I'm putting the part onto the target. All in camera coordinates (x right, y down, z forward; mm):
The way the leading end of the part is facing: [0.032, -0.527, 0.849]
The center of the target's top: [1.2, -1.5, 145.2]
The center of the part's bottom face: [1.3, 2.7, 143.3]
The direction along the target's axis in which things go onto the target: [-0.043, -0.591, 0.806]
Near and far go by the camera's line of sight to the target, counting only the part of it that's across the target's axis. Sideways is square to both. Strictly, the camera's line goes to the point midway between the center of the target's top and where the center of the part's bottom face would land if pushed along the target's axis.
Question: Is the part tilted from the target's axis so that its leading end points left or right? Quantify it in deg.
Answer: right, 4°

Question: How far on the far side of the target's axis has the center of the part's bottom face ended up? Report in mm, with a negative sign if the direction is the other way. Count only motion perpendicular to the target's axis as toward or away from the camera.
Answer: 2.3

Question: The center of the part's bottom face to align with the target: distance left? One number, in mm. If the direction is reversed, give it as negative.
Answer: -0.3

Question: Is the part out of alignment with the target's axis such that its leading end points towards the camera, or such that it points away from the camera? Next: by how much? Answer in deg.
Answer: away, 5°
